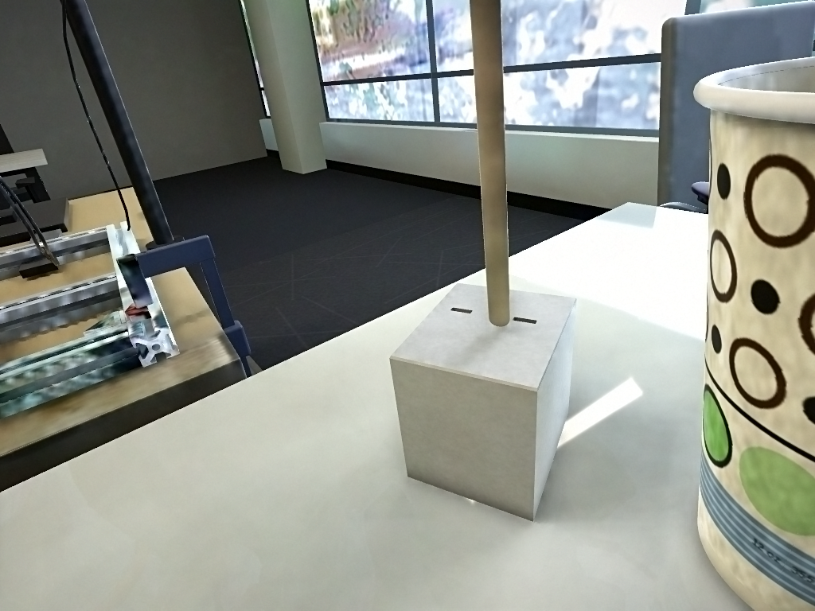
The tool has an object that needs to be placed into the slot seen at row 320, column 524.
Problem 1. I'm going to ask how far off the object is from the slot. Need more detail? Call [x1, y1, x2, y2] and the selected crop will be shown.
[440, 240, 590, 390]
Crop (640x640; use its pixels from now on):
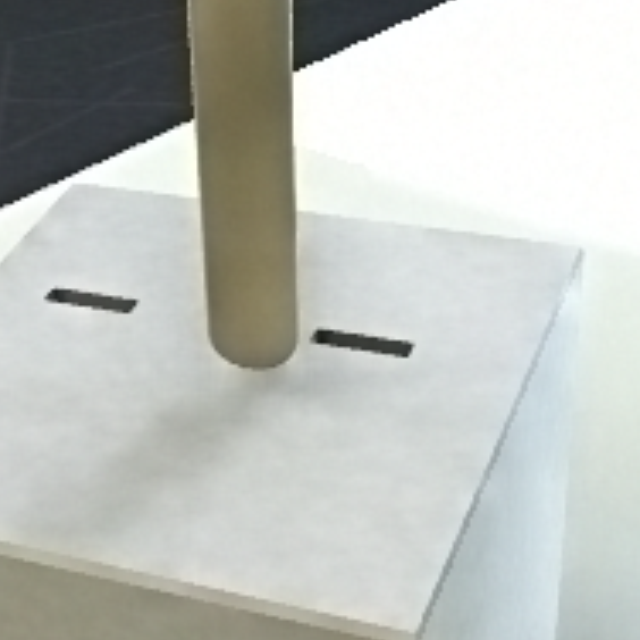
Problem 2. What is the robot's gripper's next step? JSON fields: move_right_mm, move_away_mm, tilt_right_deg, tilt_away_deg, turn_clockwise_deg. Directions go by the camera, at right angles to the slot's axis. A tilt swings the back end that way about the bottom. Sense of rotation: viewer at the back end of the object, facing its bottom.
{"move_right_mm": 7.5, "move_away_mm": 5.3, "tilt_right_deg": 1, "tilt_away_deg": 5, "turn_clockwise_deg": 10}
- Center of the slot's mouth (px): (361, 342)
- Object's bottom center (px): (255, 365)
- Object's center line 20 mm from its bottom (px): (244, 119)
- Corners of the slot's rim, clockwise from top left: (317, 327), (416, 343), (408, 358), (308, 342)
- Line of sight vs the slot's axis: 59 degrees
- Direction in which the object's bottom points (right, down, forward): [0.14, 0.83, 0.54]
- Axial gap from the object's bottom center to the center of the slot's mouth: 1.2 mm
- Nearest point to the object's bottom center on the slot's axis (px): (362, 328)
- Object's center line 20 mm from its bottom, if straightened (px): (251, 107)
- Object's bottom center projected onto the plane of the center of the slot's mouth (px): (255, 379)
